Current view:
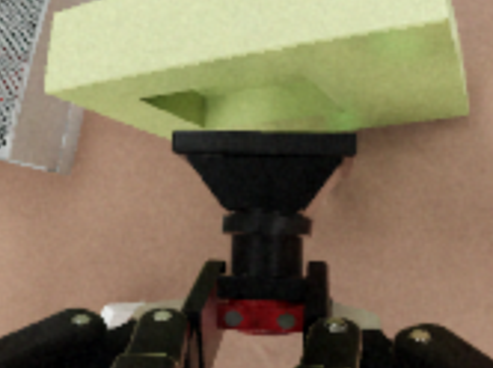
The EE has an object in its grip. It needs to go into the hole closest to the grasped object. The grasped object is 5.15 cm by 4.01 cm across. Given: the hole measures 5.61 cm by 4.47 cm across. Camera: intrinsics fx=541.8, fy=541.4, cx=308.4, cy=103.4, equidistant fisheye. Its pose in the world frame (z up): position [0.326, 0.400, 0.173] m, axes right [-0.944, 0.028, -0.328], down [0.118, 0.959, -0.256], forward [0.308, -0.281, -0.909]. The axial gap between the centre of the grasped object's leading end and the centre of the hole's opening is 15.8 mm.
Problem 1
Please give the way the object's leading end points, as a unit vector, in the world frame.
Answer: [-0.04, -1.00, -0.03]
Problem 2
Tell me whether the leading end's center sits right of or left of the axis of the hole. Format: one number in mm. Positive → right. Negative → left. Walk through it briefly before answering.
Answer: Leading end at x=270, y=145, hole at x=245, y=105
Gap along the axis ≈ 15.8 mm
Pushed straight in, it lands at x=269, y=96
Its miss has a component of 23.5 px right
Scale that way ≈ 3.09 px/mm
Offset = 23.5 / 3.09 = 7.6 mm
=> 7.6
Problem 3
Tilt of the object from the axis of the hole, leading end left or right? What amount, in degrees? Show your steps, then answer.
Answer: Leading end at x=270, y=145
50 mm back along its center line: x=264, y=309
If it were straight, that would be at x=274, y=309
The difference has a component of 9.9 px left
At about 3.39 px/mm, that's 9.9 / 3.39 = 2.9 mm
Its tail end leans asin(2.9 / 50) = 3° that way, so its leading end points right
=> 3° right
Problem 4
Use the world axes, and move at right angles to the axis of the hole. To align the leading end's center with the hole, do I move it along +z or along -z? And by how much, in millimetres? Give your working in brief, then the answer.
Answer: Move right ≈ -7.6 mm, along [-0.91, -0.01, -0.41]
Move farther from the camera ≈ 9.6 mm, along [0.41, 0.00, -0.91]
z: -7.6 × -0.41 + 9.6 × -0.91 = -5.6 mm
=> 5.6 mm -z
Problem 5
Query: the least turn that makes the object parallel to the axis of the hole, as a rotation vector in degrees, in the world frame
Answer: [-1, 0, 3]
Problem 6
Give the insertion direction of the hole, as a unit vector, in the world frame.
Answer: [0.01, -1.00, 0.00]
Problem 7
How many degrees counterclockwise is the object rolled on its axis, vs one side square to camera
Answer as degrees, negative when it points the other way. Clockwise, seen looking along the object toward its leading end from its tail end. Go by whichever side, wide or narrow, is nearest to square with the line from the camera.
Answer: 6
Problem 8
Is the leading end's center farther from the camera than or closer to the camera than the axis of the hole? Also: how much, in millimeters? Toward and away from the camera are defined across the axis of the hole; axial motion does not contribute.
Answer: Can't tell exactly from this view: somewhere between 12.0 mm closer and 3.0 mm farther. A closer look or another angle would help.
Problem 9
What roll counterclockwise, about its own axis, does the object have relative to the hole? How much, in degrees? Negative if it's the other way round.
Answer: -17
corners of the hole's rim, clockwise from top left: x=137, y=98, x=302, y=72, x=345, y=111, x=205, y=129
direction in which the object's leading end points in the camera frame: [0.02, -0.96, 0.29]
